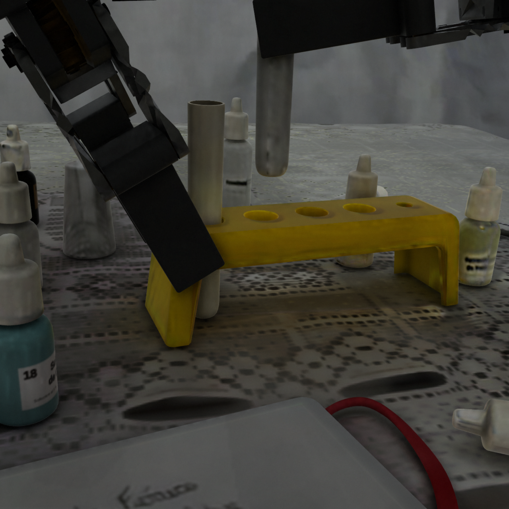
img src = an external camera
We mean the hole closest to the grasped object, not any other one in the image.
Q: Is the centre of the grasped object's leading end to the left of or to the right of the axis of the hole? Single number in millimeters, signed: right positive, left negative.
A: 3.8
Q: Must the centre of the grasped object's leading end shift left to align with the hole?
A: Yes
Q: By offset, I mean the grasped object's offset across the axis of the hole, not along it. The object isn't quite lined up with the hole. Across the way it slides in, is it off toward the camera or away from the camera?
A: away
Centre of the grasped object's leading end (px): (271, 174)
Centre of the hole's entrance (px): (261, 215)
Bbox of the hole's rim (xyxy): [244, 210, 277, 220]
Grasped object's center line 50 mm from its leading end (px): (275, 65)
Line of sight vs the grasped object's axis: 77°
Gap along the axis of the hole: 18.4 mm
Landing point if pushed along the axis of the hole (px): (269, 212)
